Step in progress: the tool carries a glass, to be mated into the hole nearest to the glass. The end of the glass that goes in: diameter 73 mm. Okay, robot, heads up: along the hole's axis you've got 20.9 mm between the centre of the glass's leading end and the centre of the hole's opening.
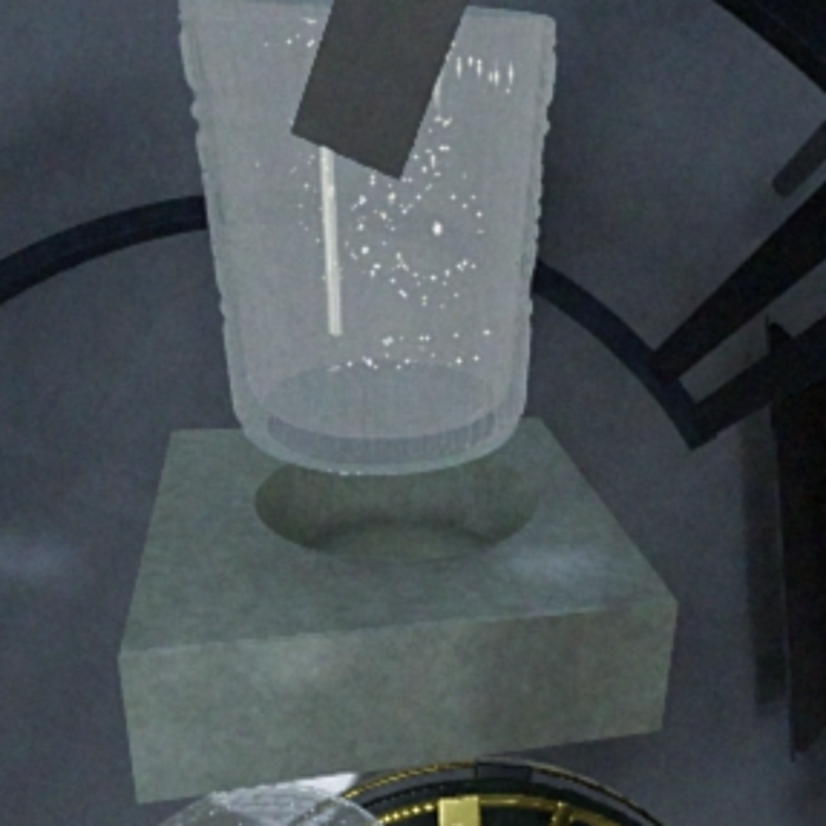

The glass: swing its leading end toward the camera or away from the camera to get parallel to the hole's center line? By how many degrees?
toward, 1°
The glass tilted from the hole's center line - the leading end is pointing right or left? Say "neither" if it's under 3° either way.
neither
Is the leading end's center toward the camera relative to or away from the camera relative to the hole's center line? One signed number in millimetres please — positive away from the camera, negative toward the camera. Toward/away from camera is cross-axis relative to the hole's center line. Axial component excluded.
-2.1
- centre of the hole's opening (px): [400, 493]
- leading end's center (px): [383, 422]
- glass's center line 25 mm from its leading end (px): [381, 327]
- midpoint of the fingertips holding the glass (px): [357, 129]
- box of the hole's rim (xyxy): [254, 442, 537, 560]
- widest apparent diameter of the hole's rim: 283 px
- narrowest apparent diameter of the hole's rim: 118 px
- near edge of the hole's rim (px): [401, 561]
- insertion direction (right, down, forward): [-0.07, 0.92, 0.38]
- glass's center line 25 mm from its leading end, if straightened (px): [383, 327]
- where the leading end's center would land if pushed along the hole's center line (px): [383, 497]
